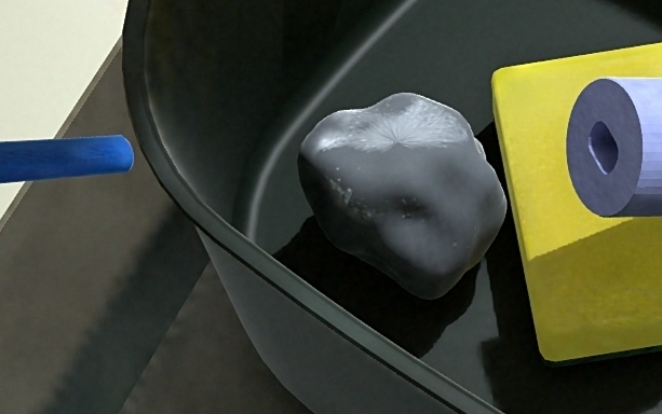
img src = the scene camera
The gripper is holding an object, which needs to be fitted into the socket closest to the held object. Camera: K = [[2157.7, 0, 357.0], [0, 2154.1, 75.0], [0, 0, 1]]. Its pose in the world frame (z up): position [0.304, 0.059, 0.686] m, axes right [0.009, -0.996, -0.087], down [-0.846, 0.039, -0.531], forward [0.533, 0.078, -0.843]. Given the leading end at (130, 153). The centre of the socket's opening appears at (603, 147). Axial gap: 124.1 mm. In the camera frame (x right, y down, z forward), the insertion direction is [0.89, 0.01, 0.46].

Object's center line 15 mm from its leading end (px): (62, 158)
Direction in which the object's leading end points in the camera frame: [0.92, -0.05, 0.40]
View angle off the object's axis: 73°
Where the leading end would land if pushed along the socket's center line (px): (616, 149)
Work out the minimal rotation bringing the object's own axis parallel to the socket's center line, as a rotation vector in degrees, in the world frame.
[5, 2, -1]
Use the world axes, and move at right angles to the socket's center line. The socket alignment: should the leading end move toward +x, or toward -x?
+x
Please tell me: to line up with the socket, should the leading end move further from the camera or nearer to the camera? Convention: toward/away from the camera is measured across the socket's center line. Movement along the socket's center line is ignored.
Further
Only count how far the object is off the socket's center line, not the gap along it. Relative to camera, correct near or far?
Far
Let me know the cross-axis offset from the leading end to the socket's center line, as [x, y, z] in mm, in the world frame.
[2.9, 2.9, -3.9]
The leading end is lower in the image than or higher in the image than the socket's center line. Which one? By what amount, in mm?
Lower, 0.4 mm
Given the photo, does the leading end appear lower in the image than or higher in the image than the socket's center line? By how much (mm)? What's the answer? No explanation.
Lower, 0.4 mm
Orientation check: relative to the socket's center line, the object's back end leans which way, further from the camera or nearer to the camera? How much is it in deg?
Further, 4°
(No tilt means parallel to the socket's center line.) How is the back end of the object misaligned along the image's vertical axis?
Tilted down
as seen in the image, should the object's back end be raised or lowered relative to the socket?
it should be raised.
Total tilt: 5°
